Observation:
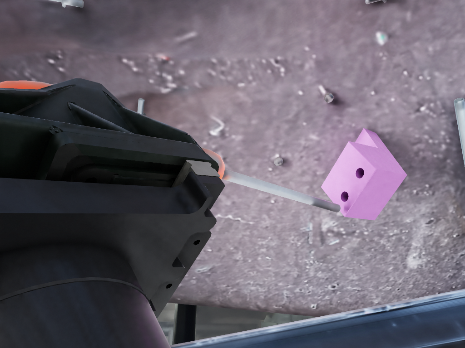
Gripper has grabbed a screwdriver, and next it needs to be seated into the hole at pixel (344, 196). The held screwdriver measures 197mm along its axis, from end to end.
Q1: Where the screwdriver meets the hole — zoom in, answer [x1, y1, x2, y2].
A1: [300, 160, 400, 260]
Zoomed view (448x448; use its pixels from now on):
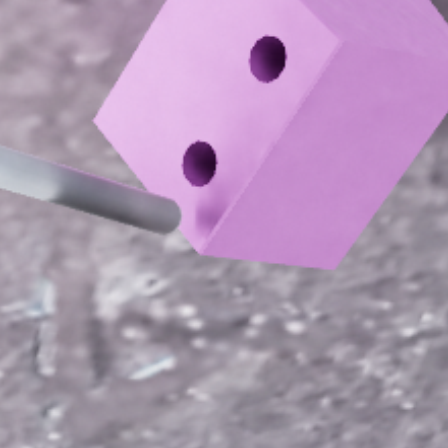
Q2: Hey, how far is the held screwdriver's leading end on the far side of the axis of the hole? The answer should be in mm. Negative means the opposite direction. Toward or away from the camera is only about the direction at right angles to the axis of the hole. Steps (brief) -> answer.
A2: Leading end at [172, 218], hole at [199, 163]
Gap along the axis ≈ 5.3 mm
Pushed straight in, it lands at [201, 222]
Its miss has a component of 9.2 px toward the camera
Scale that way ≈ 5.12 px/mm
Offset = 9.2 / 5.12 = 1.8 mm
So: -1.8
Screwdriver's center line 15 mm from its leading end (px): [93, 194]
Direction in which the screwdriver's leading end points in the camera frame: [0.83, 0.26, 0.48]
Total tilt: 8°
